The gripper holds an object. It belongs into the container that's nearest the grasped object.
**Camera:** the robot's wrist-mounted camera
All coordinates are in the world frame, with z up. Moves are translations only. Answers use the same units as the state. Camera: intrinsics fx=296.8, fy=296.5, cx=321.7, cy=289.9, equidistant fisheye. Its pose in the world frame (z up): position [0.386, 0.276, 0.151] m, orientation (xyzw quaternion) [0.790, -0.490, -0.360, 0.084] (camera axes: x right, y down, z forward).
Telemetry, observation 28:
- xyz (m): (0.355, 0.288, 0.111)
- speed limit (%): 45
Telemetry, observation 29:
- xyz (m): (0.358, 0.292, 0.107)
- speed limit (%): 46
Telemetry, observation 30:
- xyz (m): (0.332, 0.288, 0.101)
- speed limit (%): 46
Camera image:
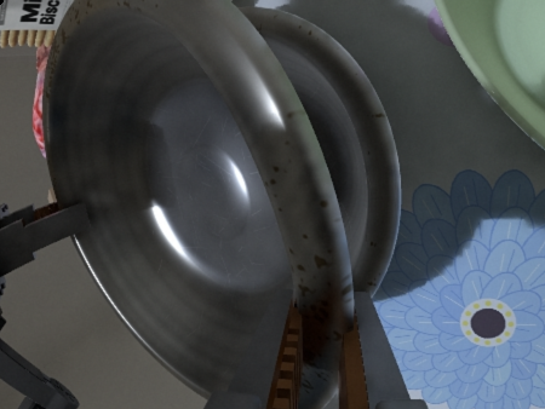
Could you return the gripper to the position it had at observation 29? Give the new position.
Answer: (0.358, 0.292, 0.107)

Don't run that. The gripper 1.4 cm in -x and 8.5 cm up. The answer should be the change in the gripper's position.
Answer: (-0.014, 0.000, 0.085)

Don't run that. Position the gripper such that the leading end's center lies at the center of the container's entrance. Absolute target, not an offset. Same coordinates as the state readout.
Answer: (0.327, 0.294, 0.093)
